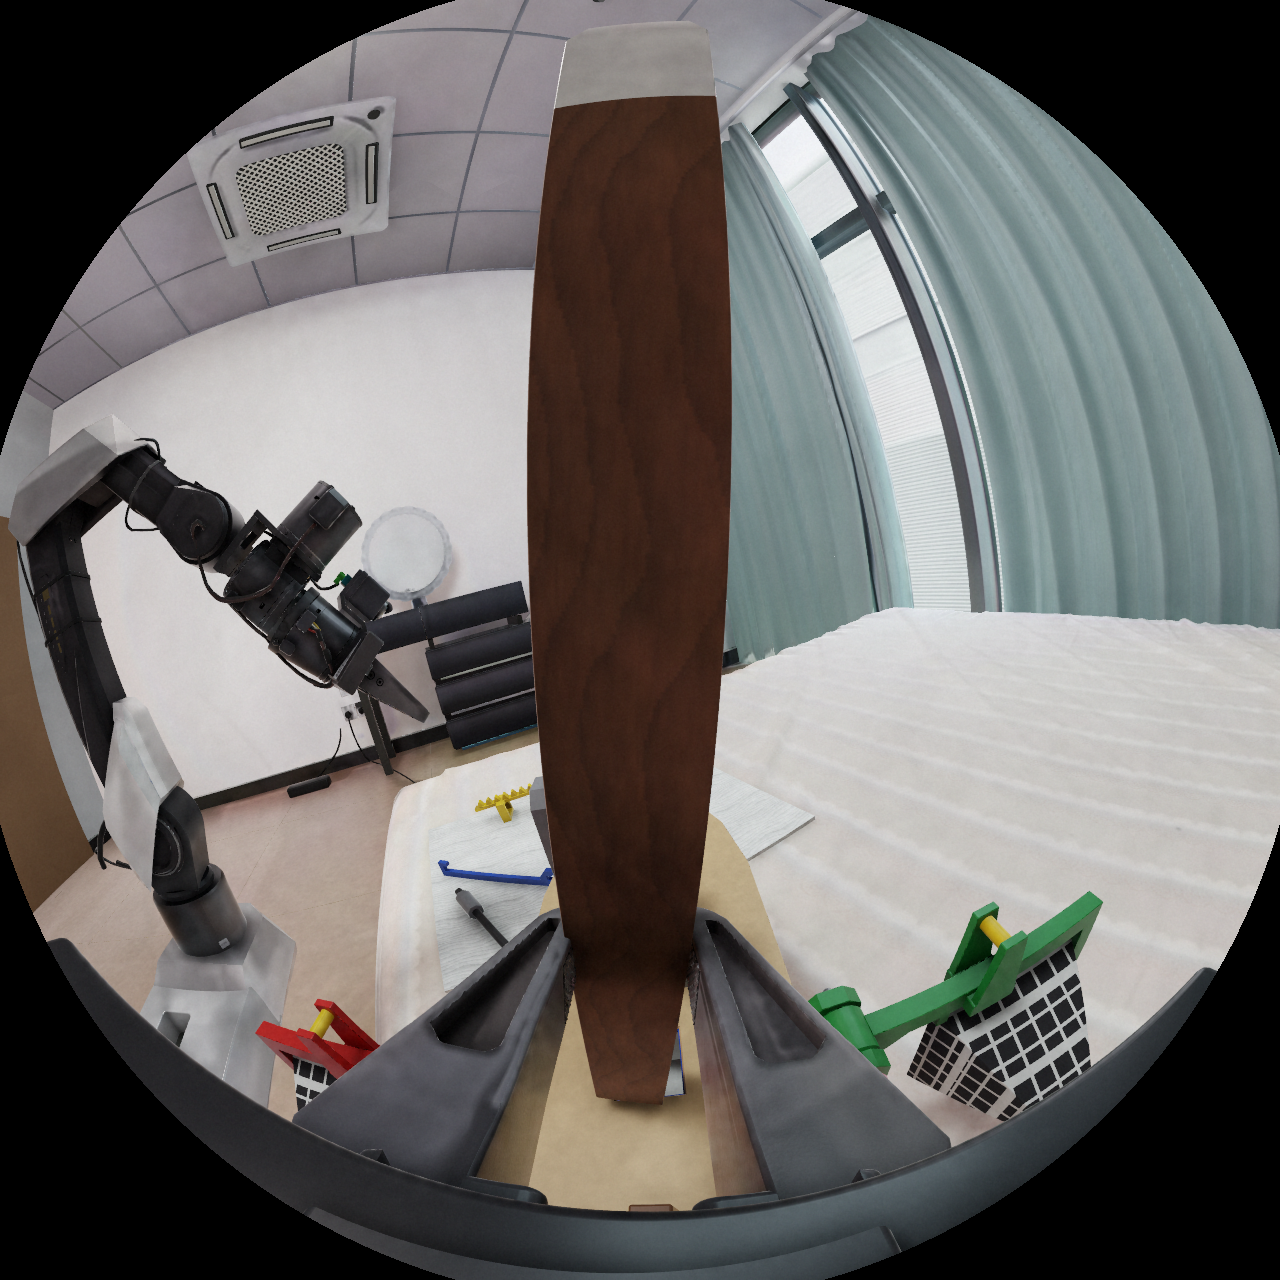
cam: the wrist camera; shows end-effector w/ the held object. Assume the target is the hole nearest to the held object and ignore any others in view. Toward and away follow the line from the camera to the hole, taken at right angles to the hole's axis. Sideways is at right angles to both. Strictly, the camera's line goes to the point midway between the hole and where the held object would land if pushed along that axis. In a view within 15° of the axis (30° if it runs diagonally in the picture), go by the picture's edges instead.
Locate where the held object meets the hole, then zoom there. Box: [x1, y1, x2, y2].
[510, 950, 740, 1180]
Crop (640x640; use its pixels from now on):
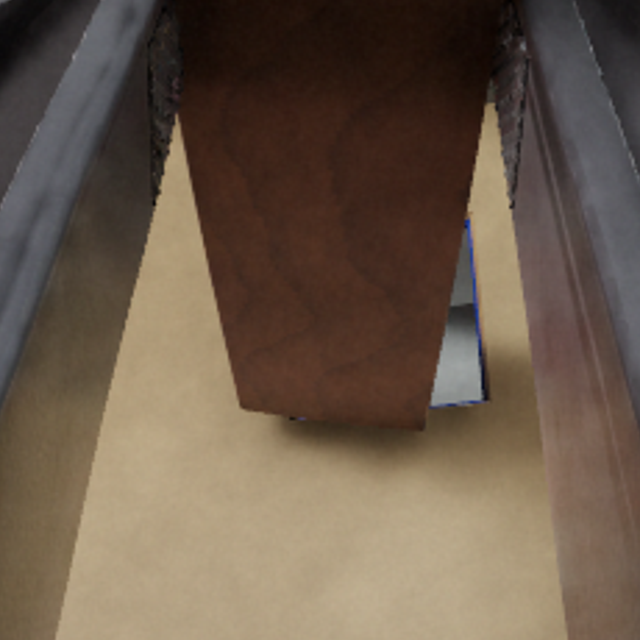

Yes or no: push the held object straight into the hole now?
No. Swing the held object's top 9.2° left and 11.5° away from the camera, pivoting on its lower end. Turn it 8.4° counterclockwise, as seen from its top. Shift the held object 7.2 mm right and 5.4 mm away from the camera. Then slide it straight in.
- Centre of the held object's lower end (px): (344, 352)
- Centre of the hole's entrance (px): (386, 314)
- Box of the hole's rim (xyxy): [291, 212, 488, 418]
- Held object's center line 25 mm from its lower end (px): (344, 287)
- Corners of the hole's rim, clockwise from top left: (297, 233), (471, 212), (488, 400), (291, 418)
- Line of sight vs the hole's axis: 29.6°
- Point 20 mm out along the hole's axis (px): (352, 248)
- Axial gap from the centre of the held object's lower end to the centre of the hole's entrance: 4.3 mm
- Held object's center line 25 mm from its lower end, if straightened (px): (293, 267)
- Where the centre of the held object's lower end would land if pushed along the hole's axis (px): (351, 364)
